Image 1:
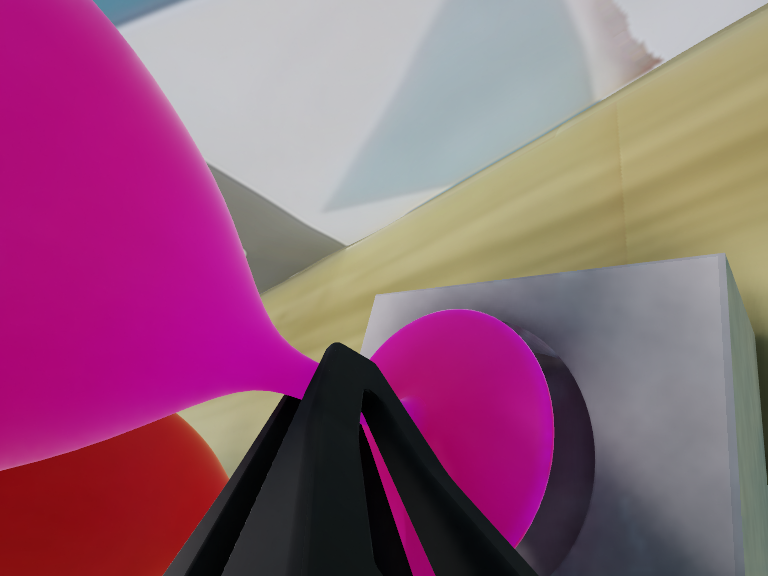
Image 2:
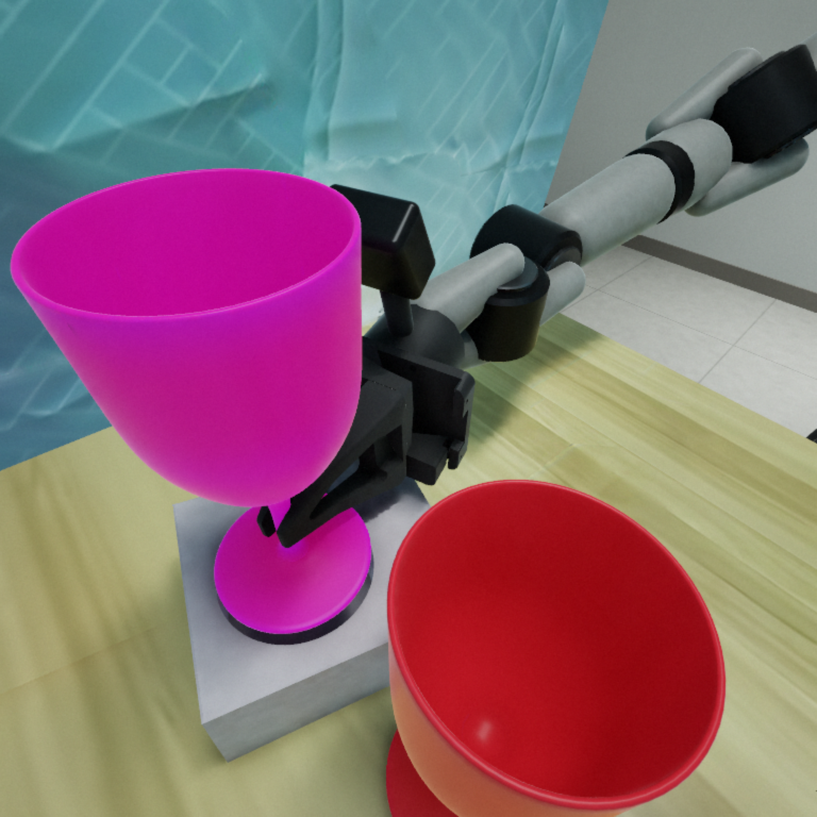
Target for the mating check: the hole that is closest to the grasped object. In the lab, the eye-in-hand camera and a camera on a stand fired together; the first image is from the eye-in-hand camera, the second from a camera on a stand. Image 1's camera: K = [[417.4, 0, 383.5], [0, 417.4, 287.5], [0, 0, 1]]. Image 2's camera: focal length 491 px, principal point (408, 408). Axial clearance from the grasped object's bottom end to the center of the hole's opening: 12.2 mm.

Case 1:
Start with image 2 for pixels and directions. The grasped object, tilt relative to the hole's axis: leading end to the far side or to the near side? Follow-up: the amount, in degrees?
3° to the far side

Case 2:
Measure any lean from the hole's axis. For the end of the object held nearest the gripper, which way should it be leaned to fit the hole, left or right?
right

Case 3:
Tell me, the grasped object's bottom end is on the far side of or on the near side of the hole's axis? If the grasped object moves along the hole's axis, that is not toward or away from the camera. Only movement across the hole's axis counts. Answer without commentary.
Near side

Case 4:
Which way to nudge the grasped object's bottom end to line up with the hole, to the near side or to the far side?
Far side

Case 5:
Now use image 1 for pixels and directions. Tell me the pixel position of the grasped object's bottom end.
(425, 431)

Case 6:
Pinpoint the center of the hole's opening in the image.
(454, 441)

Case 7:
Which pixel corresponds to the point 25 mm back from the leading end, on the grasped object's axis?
(362, 404)

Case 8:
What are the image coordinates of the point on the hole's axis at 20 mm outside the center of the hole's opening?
(412, 427)

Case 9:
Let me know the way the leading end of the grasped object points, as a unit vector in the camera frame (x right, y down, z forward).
[0.69, 0.47, 0.56]

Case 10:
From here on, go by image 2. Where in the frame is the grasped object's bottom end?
(294, 555)

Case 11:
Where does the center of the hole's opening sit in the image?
(296, 566)

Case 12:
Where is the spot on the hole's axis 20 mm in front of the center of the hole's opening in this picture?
(292, 544)

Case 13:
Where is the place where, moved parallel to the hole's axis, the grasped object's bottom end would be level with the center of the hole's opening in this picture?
(297, 569)

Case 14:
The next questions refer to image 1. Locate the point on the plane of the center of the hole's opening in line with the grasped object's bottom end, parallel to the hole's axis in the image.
(450, 440)

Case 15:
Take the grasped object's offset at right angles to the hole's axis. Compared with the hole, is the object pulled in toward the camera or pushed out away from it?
Pushed out

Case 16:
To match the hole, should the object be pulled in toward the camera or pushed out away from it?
Pulled in
